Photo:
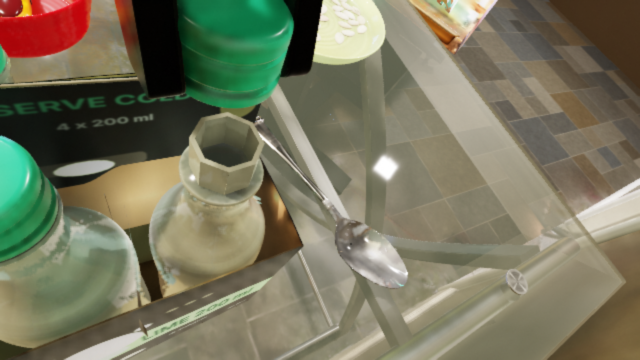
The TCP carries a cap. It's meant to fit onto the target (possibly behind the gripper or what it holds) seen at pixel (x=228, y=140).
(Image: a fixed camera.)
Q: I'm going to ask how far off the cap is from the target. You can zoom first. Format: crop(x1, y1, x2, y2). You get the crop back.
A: crop(90, 0, 400, 310)
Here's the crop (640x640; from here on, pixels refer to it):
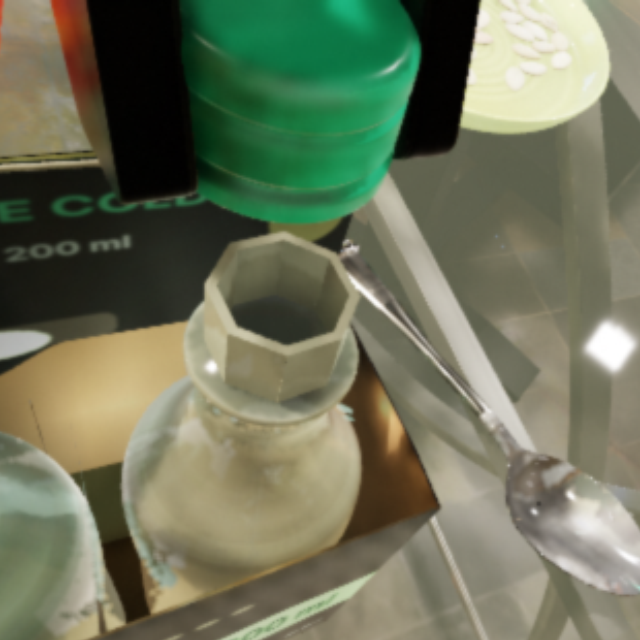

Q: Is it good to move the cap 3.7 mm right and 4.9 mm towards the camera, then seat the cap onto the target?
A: Yes. It's already straight, so go ahead.

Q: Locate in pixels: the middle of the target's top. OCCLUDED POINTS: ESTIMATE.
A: (285, 290)

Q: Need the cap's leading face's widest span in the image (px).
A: 238 px

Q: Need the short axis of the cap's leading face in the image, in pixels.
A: 154 px

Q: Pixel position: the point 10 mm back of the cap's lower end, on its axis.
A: (285, 65)

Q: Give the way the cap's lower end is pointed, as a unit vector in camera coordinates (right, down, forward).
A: [-0.32, 0.51, 0.80]

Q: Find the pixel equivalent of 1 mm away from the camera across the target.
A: 6.0

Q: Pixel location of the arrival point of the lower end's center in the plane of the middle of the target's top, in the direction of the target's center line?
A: (262, 257)

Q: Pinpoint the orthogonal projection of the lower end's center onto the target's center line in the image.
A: (305, 181)
